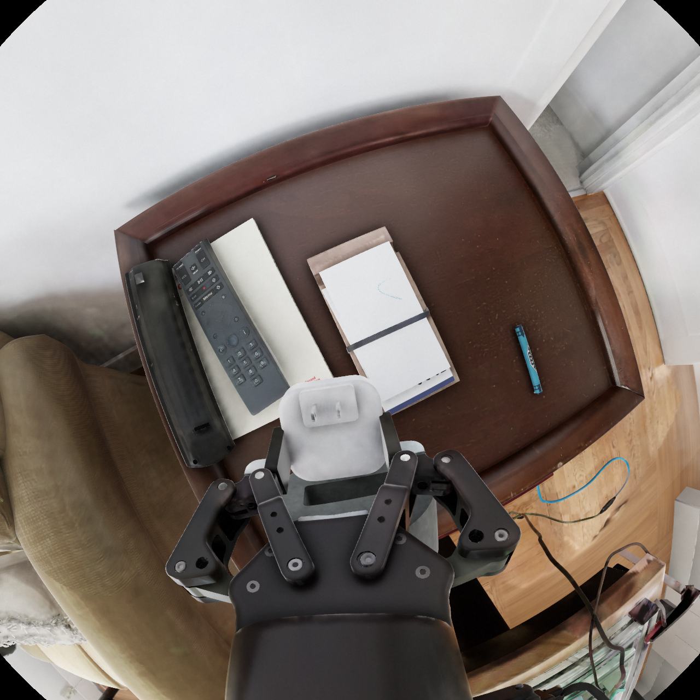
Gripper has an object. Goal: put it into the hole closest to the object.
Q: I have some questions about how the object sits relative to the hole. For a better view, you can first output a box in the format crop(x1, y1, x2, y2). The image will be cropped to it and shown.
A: crop(240, 300, 450, 510)
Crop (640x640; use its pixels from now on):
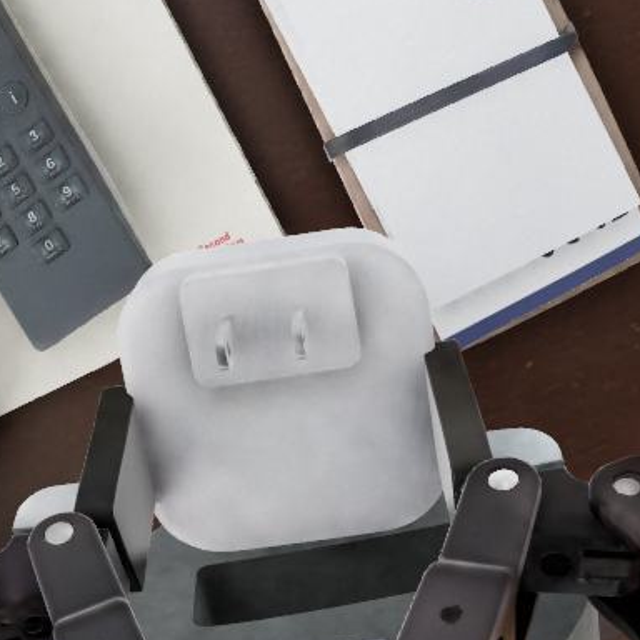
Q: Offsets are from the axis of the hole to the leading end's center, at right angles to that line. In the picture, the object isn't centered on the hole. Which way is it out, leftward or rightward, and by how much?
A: Leftward, 3.8 mm
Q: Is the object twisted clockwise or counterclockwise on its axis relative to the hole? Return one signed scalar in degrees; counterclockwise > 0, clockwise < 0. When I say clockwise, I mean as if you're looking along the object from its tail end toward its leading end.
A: -2
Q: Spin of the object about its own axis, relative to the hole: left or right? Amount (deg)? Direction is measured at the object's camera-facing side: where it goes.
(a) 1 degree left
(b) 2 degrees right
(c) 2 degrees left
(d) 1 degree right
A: c
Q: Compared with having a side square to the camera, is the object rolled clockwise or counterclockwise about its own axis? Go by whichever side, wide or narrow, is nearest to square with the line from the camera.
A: Clockwise
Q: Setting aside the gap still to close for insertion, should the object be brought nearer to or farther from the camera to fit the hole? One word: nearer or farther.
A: nearer
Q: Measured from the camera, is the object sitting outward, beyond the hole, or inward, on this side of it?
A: Outward
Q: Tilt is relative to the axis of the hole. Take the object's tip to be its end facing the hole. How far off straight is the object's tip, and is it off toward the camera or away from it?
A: 3°, toward the camera
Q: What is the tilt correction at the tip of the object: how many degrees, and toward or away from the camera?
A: 3° away from the camera
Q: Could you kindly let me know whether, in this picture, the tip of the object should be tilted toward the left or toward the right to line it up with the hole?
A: The tip should be tilted toward the right.
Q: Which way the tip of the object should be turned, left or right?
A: It should be turned to the right.
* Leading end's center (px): [306, 521]
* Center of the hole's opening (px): [337, 574]
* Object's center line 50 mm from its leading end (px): [267, 295]
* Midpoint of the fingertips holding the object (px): [286, 392]
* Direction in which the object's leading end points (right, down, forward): [0.14, 0.98, 0.13]
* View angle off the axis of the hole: 55 degrees
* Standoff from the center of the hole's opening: 13.0 mm
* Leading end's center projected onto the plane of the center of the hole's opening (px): [318, 570]
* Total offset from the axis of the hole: 4.9 mm
